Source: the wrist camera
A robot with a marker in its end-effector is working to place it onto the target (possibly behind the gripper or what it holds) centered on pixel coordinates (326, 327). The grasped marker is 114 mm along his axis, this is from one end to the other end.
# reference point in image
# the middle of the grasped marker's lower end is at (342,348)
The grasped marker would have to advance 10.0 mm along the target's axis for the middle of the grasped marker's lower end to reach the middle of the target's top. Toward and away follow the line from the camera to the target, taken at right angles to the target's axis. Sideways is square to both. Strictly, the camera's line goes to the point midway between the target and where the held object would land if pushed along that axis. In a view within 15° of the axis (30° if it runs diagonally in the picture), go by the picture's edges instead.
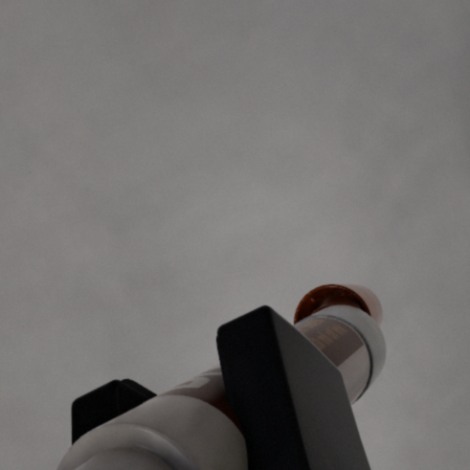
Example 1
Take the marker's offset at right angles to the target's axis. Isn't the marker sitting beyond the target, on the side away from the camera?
No
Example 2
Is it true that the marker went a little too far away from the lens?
No
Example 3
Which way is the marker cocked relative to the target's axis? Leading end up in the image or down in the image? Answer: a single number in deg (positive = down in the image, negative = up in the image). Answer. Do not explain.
-0.9
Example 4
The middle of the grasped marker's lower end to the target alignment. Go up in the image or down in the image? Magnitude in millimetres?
5.5 mm up
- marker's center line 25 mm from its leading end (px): (312,372)
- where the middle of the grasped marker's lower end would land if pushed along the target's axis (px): (353,341)
